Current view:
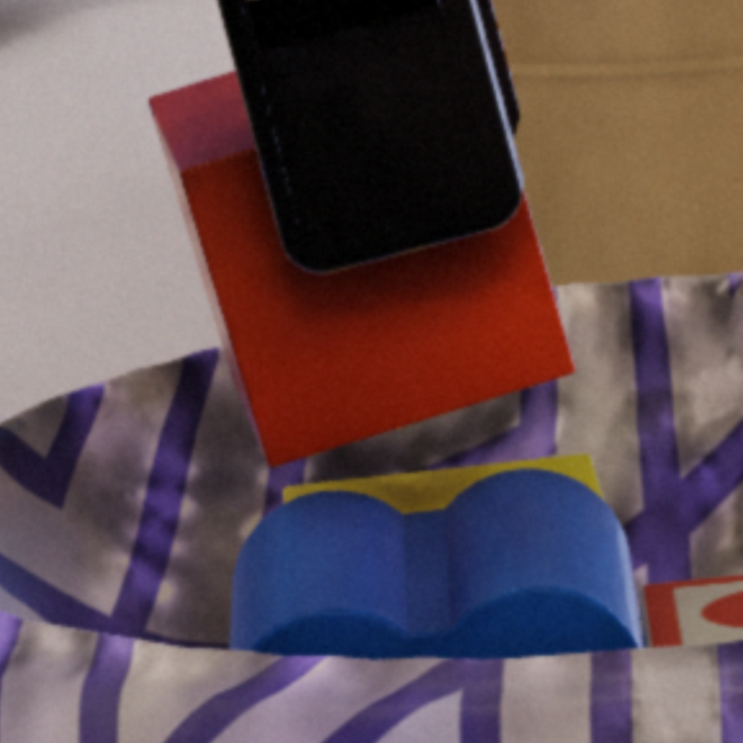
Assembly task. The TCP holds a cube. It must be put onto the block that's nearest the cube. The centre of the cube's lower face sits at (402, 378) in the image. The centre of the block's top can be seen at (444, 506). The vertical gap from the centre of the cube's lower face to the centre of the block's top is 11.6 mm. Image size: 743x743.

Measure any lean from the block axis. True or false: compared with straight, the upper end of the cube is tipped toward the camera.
True
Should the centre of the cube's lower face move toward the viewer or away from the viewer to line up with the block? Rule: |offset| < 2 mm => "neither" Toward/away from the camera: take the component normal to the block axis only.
toward
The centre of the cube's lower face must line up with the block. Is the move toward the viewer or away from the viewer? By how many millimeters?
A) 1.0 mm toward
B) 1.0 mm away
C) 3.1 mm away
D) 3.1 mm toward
D
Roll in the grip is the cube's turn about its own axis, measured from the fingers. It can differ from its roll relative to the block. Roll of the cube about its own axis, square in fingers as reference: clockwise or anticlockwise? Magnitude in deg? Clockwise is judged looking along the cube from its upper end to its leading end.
7° anticlockwise
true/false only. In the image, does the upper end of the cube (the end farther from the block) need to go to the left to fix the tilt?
false
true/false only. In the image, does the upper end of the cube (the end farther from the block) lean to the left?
true
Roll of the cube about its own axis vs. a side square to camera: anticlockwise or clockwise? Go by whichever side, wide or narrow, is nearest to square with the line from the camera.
anticlockwise
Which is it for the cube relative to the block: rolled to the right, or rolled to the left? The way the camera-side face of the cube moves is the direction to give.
right
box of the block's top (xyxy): [280, 449, 615, 566]
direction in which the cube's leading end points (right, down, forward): [0.29, 0.90, 0.32]
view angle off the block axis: 75°
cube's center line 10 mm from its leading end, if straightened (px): (390, 272)
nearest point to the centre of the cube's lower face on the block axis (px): (431, 384)
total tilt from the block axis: 10°
